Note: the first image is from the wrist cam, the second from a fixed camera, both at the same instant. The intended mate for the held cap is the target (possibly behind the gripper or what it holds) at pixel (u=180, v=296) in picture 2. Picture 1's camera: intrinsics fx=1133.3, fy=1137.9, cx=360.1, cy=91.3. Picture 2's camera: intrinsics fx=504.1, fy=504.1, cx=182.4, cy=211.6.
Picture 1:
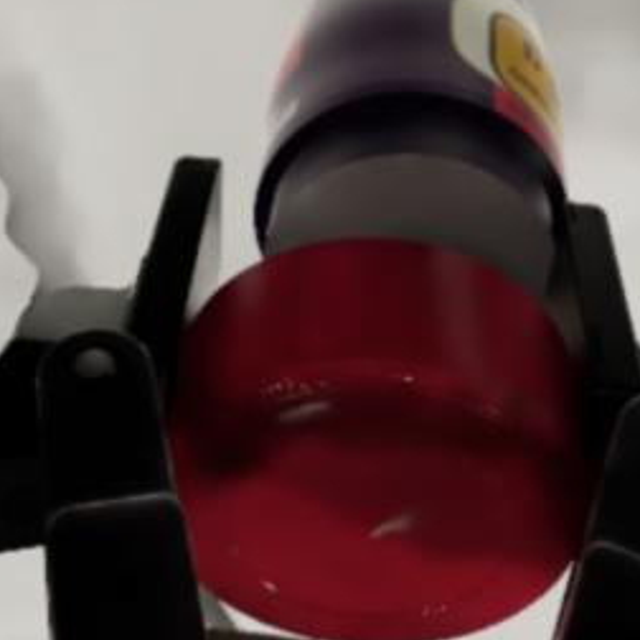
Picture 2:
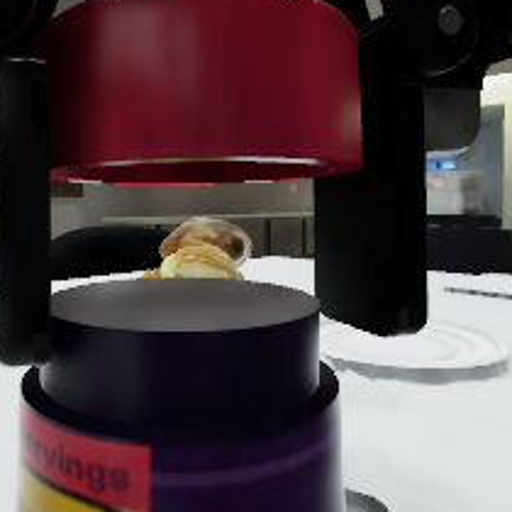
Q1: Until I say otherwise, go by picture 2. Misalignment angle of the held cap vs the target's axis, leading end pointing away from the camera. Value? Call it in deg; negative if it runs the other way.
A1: -1

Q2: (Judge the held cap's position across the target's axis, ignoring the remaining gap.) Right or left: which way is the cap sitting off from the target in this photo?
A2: right

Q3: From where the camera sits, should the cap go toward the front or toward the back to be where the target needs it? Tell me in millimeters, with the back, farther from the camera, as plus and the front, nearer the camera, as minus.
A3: -3.8 mm

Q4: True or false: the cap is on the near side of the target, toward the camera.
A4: False

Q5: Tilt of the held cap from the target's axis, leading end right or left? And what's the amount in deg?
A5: 1° right
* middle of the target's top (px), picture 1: (409, 277)
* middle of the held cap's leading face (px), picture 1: (375, 387)
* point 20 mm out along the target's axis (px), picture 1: (406, 380)
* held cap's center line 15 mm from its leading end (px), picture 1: (370, 484)
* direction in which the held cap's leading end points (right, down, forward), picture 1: [0.05, -0.53, 0.84]
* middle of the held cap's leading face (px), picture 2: (197, 175)
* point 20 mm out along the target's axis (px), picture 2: (180, 168)
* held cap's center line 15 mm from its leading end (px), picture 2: (195, 82)
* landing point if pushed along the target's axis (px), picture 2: (197, 292)
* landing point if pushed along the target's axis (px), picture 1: (381, 289)
